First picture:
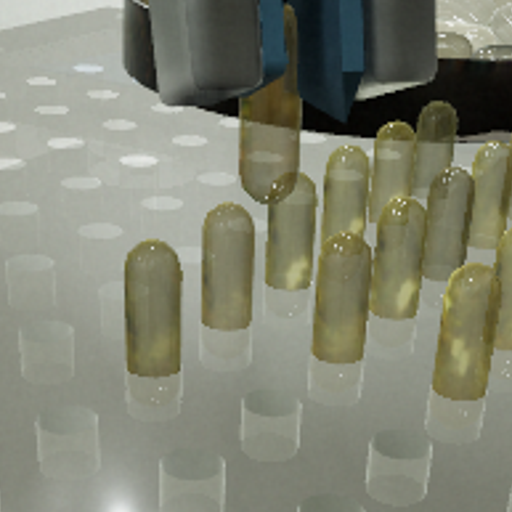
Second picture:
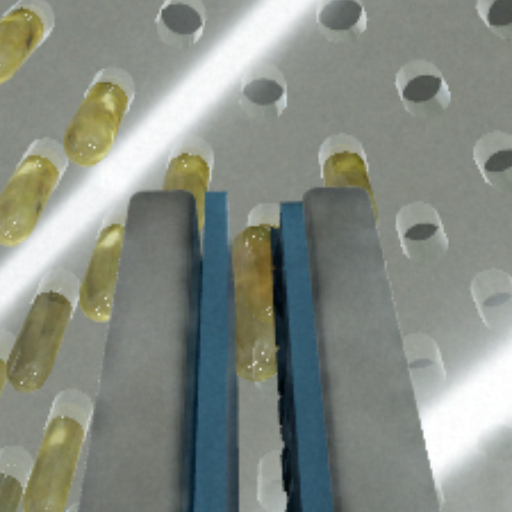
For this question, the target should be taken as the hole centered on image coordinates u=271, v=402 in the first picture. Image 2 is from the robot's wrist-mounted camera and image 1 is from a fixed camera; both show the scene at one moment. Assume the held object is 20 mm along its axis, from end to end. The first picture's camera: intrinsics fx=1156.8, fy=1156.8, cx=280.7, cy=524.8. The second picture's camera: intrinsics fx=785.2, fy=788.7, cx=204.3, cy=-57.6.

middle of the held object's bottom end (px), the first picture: (268,203)
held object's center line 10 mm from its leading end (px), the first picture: (270,103)
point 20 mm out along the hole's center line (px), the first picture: (281,221)
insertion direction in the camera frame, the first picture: [-0.05, 0.83, 0.56]
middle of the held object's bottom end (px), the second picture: (256,237)
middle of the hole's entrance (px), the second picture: (263,100)
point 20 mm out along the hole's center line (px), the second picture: (261,174)
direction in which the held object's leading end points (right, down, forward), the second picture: [0.07, -0.27, 0.96]
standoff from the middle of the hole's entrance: 19 mm
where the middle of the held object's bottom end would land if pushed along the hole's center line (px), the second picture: (258,157)
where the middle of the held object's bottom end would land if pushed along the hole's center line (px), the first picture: (260,367)

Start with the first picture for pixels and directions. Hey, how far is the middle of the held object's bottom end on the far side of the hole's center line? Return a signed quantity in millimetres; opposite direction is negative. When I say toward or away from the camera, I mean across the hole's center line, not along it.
+8

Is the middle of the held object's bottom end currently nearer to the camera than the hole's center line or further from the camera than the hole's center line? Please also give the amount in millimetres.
further, 8 mm

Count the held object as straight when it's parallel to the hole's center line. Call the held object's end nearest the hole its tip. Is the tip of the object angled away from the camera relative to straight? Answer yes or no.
no

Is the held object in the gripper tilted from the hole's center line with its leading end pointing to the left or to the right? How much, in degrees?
right, 1 degree

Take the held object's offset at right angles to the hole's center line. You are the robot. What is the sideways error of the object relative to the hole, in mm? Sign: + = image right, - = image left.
-1 mm
